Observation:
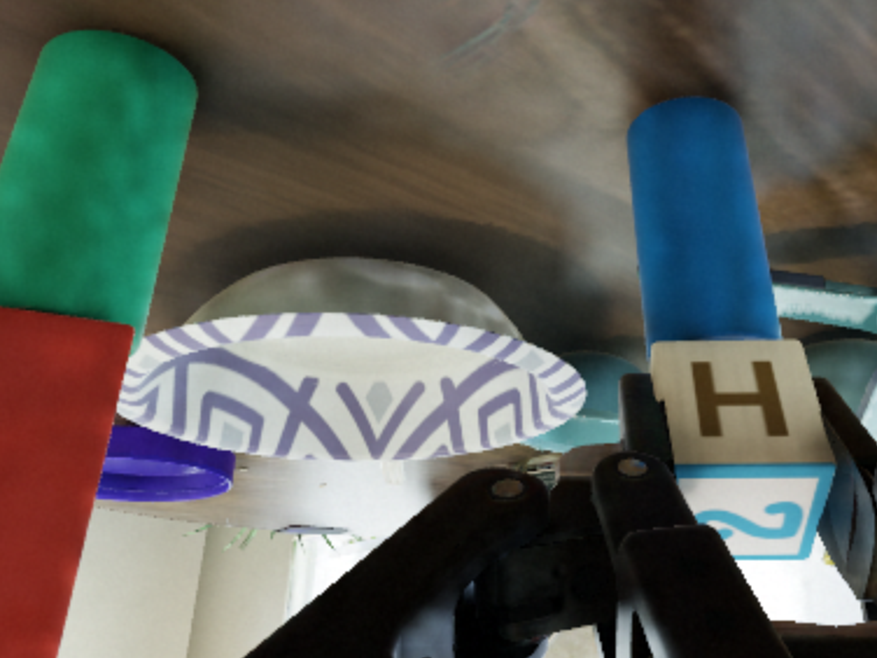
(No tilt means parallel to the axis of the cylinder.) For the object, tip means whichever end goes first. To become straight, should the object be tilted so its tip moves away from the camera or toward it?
It should be tilted so its tip moves toward the camera.
